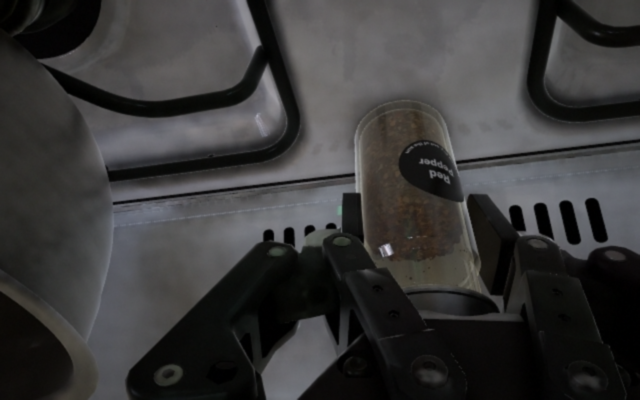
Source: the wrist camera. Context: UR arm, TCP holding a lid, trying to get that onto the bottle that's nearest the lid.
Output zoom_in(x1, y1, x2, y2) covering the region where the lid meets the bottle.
zoom_in(310, 200, 510, 400)
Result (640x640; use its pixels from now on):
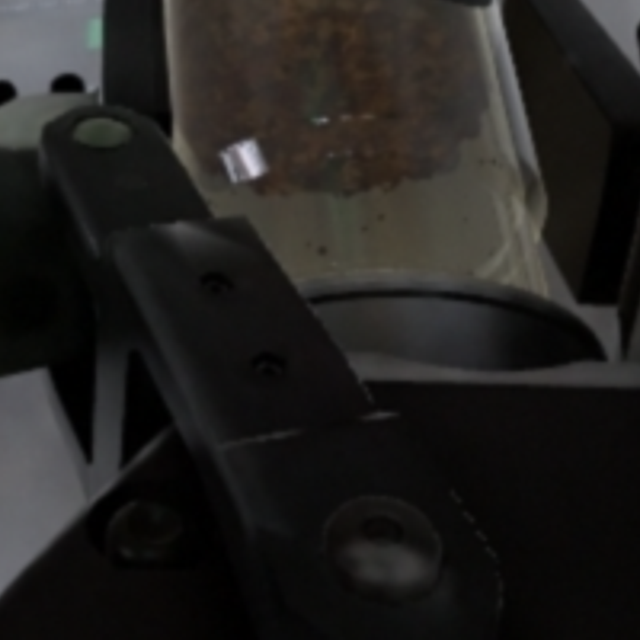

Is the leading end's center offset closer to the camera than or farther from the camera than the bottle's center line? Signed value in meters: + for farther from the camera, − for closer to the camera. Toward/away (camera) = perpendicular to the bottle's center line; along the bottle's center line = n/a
-0.0018

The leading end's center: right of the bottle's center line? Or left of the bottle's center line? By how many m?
Right, 0.0002 m

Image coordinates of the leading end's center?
(369,382)

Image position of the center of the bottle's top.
(363,359)

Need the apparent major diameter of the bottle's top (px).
382 px

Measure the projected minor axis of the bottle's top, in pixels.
175 px

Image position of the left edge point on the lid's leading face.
(147,398)

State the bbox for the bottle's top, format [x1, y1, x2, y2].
[177, 262, 558, 438]

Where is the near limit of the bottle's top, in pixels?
(350,263)

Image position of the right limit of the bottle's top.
(559,343)

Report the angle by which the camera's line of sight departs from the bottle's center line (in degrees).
63.2 degrees

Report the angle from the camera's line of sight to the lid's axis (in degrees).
64.5 degrees

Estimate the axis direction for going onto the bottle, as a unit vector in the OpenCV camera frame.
[0.04, -0.75, 0.66]

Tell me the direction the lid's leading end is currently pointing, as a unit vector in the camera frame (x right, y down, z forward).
[0.04, -0.75, 0.66]

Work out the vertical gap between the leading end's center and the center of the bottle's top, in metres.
0.0035 m

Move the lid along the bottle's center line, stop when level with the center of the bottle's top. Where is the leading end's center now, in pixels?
(364,351)
